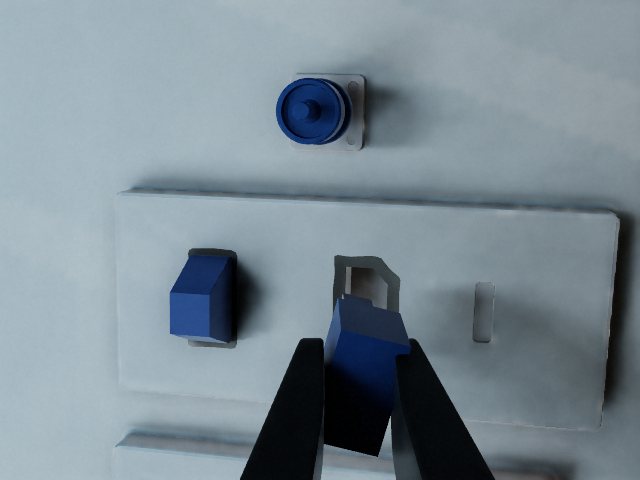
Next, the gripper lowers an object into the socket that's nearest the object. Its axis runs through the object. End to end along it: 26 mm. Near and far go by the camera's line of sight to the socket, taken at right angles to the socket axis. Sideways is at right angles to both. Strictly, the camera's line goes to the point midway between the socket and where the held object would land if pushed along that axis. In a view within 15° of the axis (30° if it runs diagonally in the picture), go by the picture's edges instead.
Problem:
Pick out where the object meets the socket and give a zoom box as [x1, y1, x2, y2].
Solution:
[270, 220, 470, 420]
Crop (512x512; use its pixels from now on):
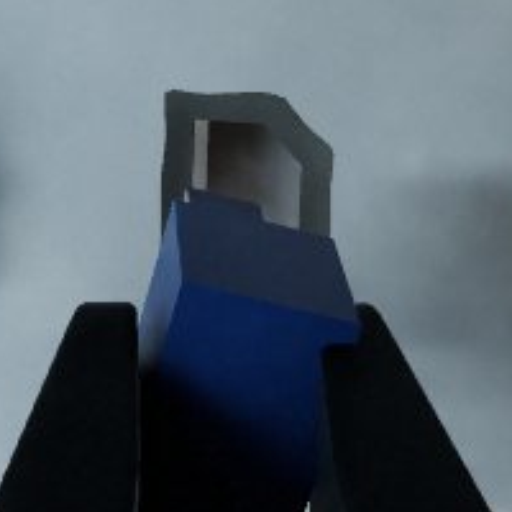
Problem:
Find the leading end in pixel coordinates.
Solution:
(208, 294)
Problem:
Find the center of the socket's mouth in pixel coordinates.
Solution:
(243, 220)
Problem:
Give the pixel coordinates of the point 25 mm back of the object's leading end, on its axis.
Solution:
(222, 438)
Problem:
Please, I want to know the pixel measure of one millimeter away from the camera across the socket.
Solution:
10.6
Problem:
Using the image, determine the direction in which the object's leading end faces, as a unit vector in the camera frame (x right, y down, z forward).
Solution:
[0.00, -0.26, 0.97]
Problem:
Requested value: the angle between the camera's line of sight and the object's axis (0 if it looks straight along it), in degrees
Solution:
22°
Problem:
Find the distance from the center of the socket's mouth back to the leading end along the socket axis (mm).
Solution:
24.1 mm
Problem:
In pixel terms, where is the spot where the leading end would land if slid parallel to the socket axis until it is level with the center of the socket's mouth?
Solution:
(242, 220)
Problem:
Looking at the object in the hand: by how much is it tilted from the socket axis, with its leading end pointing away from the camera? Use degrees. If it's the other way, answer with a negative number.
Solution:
-2
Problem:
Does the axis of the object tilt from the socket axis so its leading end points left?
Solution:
Yes
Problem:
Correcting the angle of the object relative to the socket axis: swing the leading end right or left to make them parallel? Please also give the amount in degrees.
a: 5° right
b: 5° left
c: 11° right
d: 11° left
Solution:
c
